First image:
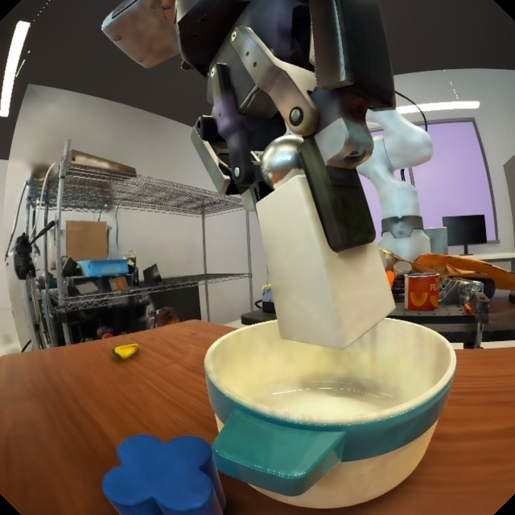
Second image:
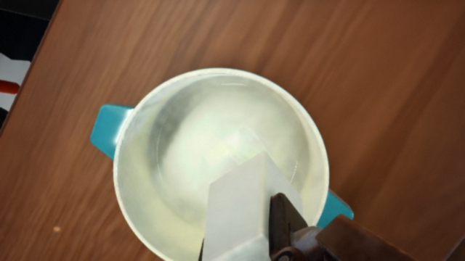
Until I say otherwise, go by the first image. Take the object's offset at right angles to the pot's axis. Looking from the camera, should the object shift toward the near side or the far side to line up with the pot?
Far side
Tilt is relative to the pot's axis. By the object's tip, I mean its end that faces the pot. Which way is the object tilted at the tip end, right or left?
Right
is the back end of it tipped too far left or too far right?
left
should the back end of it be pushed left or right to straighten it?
right
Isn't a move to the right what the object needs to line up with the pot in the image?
No
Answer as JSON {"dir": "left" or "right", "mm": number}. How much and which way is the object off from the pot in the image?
{"dir": "right", "mm": 3.6}
